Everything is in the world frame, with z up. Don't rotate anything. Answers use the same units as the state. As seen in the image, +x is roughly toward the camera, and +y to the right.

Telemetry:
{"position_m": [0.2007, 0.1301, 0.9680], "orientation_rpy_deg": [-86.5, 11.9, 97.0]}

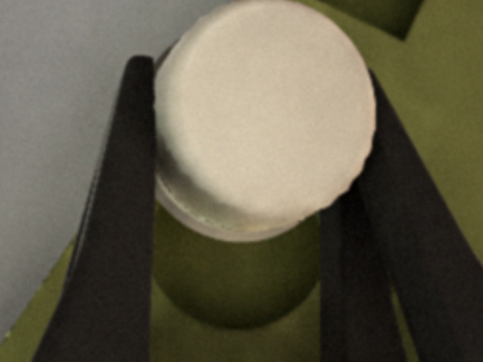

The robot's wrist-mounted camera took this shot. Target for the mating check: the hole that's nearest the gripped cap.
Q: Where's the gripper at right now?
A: [0.2007, 0.1301, 0.9680]
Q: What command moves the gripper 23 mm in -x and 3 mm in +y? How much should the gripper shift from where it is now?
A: [-0.0230, 0.0030, 0.0000]
